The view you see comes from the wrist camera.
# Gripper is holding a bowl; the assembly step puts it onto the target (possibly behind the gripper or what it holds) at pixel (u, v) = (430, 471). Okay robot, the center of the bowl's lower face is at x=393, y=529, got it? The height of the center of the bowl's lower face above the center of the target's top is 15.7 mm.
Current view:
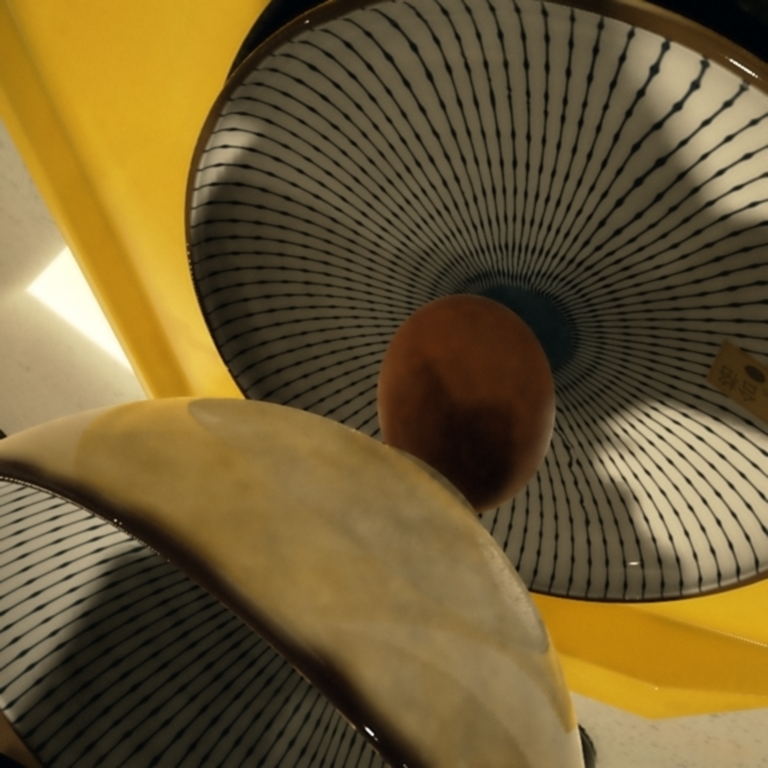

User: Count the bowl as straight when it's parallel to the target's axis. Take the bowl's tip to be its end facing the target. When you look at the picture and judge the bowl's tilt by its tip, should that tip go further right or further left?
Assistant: The tip should go further left.
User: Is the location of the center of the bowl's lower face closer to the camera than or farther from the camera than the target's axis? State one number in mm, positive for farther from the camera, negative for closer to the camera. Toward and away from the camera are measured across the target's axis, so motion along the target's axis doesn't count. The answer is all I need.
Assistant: +3.5
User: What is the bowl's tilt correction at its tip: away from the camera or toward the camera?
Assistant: The tip needs 9° toward the camera.
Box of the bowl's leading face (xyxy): [304, 437, 496, 611]
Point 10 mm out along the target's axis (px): x=412, y=504
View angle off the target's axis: 55°
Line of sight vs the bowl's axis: 51°
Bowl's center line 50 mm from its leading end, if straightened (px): x=269, y=754
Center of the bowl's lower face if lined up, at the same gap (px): x=401, y=524
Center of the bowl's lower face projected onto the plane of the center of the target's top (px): x=422, y=476
